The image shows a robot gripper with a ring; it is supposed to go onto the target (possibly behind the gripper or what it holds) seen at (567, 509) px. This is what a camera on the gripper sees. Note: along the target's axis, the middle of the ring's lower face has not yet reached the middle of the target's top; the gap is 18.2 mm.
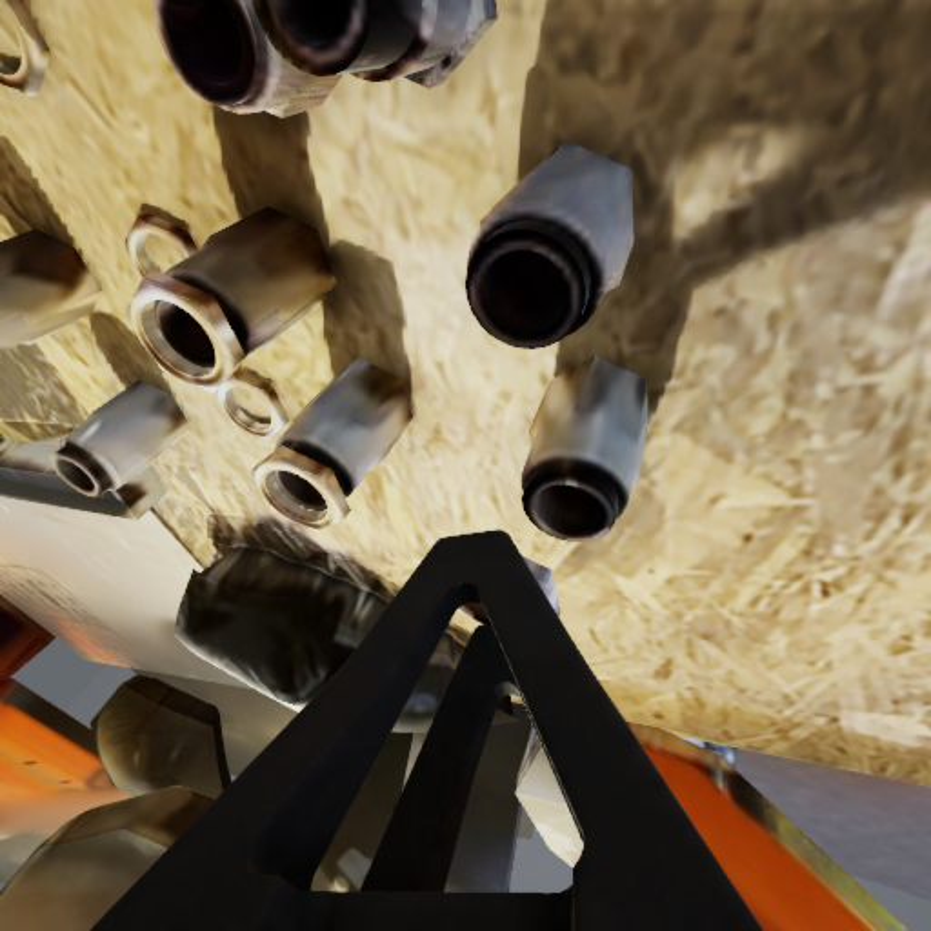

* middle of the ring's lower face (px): [498, 582]
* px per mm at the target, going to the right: 4.5
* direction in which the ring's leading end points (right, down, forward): [0.33, -0.67, 0.66]
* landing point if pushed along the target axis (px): [521, 523]
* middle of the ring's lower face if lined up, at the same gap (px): [549, 571]

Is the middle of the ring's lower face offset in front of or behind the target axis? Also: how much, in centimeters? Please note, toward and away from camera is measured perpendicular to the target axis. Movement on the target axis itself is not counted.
1.0 cm behind

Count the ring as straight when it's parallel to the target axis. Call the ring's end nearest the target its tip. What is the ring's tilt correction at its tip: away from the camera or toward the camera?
The tip needs 3° away from the camera.
